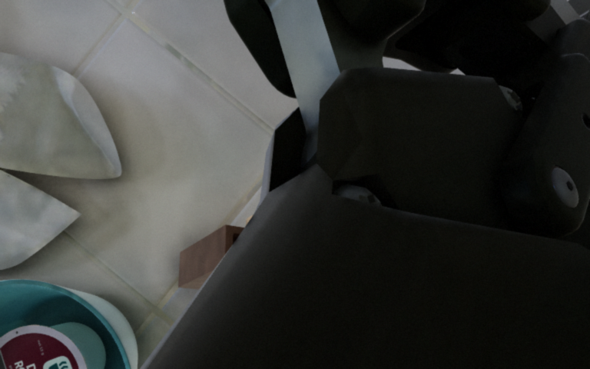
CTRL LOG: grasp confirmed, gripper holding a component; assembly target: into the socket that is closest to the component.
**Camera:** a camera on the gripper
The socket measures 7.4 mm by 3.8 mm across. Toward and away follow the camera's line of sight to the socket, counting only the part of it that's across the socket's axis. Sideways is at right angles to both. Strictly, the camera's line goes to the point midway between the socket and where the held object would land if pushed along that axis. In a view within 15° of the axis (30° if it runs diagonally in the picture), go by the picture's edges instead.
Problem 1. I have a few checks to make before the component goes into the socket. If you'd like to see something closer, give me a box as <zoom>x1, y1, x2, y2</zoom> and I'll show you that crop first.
<zoom>180, 190, 280, 290</zoom>
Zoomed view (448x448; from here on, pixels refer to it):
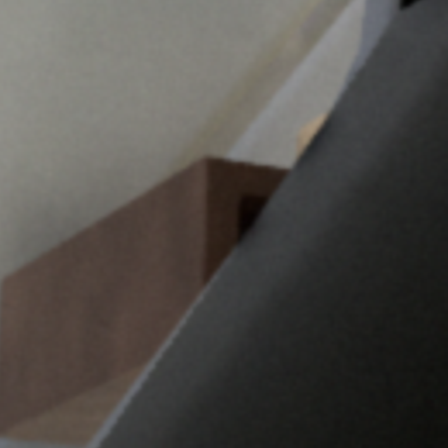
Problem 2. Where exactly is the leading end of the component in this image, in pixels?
(301, 152)
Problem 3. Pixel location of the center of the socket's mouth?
(256, 232)
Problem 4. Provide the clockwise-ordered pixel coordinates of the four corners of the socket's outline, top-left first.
(239, 193), (274, 198), (273, 272), (237, 267)
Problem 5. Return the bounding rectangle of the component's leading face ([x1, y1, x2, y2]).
[295, 129, 307, 176]
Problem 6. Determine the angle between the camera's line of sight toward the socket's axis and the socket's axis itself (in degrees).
30°
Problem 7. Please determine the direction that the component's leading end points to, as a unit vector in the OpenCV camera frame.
[-0.61, 0.36, 0.71]
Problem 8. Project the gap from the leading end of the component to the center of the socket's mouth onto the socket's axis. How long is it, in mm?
7 mm
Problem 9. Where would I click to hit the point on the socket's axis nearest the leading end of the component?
(288, 215)
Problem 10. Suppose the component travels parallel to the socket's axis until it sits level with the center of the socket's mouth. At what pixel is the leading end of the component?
(269, 171)
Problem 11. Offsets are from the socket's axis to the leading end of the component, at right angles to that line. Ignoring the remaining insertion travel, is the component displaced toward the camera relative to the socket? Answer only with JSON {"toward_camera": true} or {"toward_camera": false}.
{"toward_camera": false}
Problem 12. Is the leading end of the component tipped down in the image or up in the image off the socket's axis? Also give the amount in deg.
Unclear from this view: somewhere between 24° up and 9° down. I'd look again from closer, or from another side.
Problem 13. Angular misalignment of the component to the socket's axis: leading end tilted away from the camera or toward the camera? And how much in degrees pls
Unclear from this view: somewhere between 27° toward and 7° away. I'd look again from closer, or from another side.
